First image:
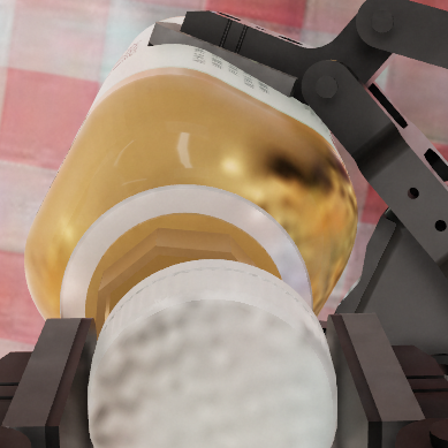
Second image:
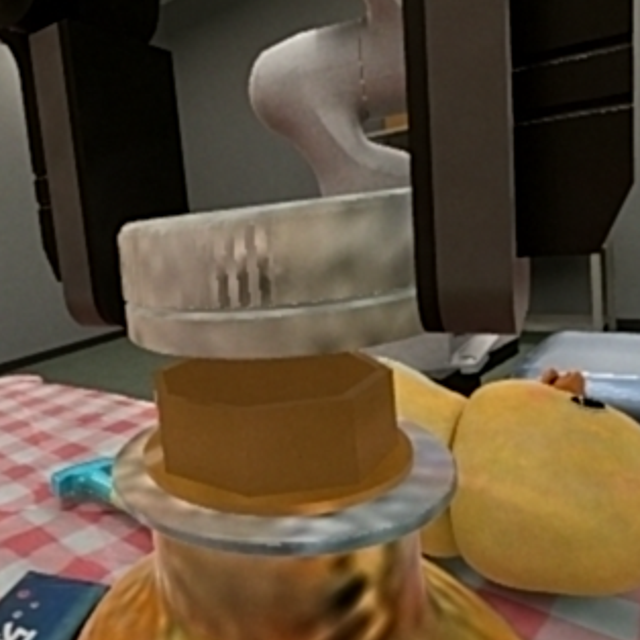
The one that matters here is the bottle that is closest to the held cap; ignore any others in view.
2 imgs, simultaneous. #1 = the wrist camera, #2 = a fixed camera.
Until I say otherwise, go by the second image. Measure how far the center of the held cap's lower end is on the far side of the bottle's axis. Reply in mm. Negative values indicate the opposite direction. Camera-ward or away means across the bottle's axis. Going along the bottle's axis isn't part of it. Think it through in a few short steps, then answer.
The second image: leading end at (278,319), bottle at (261,369)
The first image: leading end at (212,371), bottle at (184,335)
Let g be the gap along the axis, d the offset away from the second image's camera, and s the offset to the right in the second image
s ≈ 2.6 mm
In the second image it looks 5.7 mm out along the axis: 0.96 g + 0.27 d = 5.7
In the first image it looks 5.2 mm out along the axis: 0.38 g - 0.8 d - 0.46 s = 5.2
Solving: g = 7.2 mm, d = -4.6 mm
Answer: -4.6

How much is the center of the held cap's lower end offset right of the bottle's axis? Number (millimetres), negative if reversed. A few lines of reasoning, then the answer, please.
Leading end at (278,319), bottle at (261,369)
Gap along the axis ≈ 7.2 mm
Pushed straight on, it lands at (284,378)
Its miss has a component of 21.4 px right
Scale that way ≈ 8.28 px/mm
Offset = 21.4 / 8.28 = 2.6 mm
Answer: 2.6
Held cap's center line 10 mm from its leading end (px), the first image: (212,402)
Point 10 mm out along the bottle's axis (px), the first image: (182,361)
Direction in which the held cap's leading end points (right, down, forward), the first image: [0.00, -0.19, 0.98]
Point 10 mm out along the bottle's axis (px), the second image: (254,293)
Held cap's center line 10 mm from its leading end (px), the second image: (270,235)
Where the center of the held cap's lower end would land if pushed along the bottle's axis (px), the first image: (212,352)

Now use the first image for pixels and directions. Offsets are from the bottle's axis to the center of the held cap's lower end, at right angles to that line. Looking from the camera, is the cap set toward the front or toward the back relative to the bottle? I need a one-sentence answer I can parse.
It is set toward the back.

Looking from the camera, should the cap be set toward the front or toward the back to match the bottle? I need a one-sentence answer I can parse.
It should be set toward the front.
